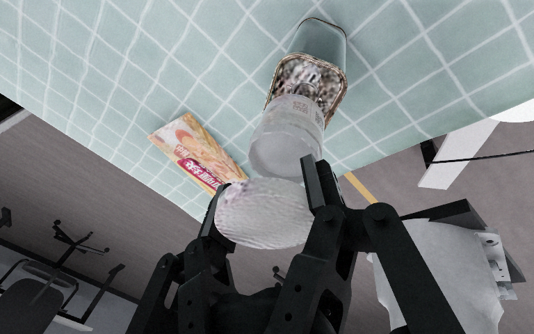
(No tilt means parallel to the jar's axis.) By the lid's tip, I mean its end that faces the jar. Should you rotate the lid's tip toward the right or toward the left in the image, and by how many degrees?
Toward the right, 11.3°
